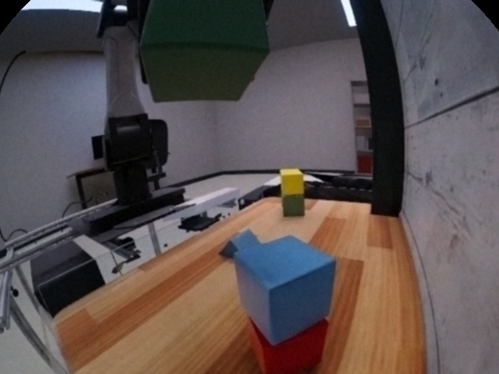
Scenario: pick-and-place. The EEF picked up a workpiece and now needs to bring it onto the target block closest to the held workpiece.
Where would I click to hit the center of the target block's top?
x=282, y=255

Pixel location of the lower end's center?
x=200, y=79

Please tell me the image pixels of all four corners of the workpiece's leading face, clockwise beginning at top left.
x=137, y=49, x=272, y=52, x=240, y=102, x=152, y=104

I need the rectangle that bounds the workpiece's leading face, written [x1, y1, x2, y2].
[137, 49, 272, 104]

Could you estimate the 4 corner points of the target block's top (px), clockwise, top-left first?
x=232, y=251, x=291, y=233, x=338, y=258, x=268, y=289

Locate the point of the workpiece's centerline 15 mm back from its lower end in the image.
x=201, y=40

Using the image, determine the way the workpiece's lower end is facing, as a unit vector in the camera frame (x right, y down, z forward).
[0.07, 0.99, 0.11]

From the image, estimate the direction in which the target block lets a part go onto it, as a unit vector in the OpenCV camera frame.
[0.09, 0.94, 0.33]

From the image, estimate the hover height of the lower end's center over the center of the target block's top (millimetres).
60

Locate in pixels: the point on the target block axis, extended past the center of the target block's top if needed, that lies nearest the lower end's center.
x=270, y=84

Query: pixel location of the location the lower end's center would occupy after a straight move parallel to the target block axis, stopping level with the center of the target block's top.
x=227, y=280

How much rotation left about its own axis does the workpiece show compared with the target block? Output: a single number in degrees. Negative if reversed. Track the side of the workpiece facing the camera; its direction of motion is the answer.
8

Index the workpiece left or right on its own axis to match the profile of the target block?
right

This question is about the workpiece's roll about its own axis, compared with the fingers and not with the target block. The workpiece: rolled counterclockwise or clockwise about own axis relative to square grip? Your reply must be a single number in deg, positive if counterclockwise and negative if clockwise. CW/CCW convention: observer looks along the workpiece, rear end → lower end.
1

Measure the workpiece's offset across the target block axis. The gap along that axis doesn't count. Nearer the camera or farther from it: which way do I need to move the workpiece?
Farther from it.

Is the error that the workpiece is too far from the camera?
No

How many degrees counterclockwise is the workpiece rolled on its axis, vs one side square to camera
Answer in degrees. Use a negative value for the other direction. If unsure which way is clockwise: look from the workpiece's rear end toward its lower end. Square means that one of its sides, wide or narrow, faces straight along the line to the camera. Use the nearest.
5

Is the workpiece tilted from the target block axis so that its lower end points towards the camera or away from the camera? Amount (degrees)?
13 degrees towards
